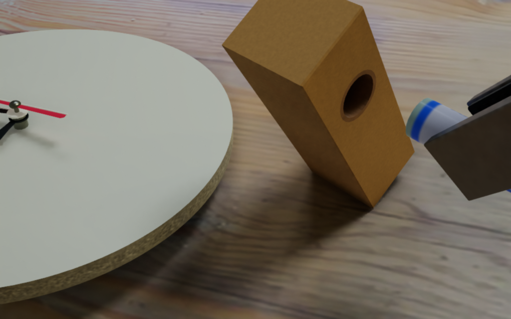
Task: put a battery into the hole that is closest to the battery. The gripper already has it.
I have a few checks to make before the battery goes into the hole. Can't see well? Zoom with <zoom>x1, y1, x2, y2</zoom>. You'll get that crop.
<zoom>290, 0, 470, 180</zoom>
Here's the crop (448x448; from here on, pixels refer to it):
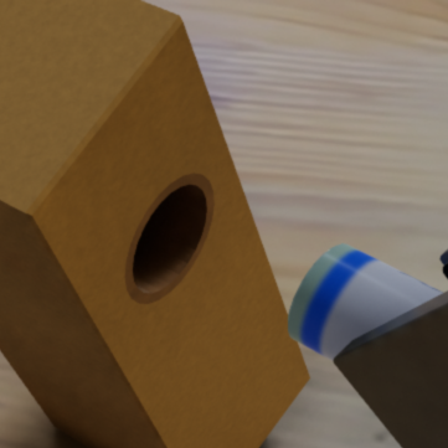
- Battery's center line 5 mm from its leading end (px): x=349, y=307
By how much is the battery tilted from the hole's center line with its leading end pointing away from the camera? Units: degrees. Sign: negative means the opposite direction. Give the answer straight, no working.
-3
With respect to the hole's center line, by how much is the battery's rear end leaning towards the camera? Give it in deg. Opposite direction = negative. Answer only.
-3
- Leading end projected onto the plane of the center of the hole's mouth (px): x=171, y=219
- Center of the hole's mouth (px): x=170, y=239
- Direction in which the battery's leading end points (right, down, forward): [-0.71, -0.48, 0.51]
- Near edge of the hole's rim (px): x=144, y=227
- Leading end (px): x=316, y=290
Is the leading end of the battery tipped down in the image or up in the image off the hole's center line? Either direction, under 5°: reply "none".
none
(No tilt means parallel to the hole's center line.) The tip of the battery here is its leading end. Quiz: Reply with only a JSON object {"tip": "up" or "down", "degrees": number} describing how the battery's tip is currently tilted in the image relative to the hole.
{"tip": "up", "degrees": 2}
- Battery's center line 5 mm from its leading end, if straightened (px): x=349, y=306
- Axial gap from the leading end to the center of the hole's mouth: 23.9 mm
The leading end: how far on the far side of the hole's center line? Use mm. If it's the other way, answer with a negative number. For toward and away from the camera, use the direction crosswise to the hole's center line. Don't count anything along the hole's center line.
-2.5
